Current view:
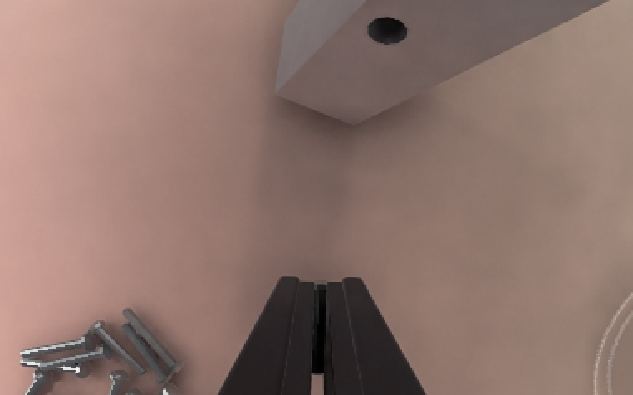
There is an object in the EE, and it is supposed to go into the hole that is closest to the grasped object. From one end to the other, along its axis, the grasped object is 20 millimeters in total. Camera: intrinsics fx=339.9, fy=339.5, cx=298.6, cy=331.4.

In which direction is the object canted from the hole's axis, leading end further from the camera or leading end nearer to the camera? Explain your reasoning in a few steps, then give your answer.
If it were straight, the object would be seen about 93° from end-on
It's seen about 83° from end-on
Its tail end leans 93 - 83 = 10° nearer to the camera, so its leading end points further from the camera
Final answer: Further
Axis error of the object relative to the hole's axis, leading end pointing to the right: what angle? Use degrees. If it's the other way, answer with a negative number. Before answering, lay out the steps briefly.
Leading end at [320, 279]
20 mm back along its center line: [317, 373]
If it were straight, that would be at [303, 367]
The difference has a component of 15.4 px to the right
At about 4.55 px/mm, that's 15.4 / 4.55 = 3.4 mm
Its tail end leans asin(3.4 / 20) = 10° that way, so its leading end points to the left
Final answer: -10
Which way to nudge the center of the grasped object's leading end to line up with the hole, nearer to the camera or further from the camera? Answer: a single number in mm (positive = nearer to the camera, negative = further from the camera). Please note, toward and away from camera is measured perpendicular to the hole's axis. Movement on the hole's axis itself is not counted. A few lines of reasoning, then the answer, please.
Leading end at [320, 279], hole at [387, 31]
Gap along the axis ≈ 43.3 mm
Pushed straight in, it lands at [365, 47]
Its miss has a component of 19.0 px further from the camera
Scale that way ≈ 3.66 px/mm
Offset = 19.0 / 3.66 = 5.2 mm
Final answer: +5.2
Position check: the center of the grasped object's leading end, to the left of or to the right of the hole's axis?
Left
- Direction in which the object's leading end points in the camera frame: [0.03, -1.00, -0.04]
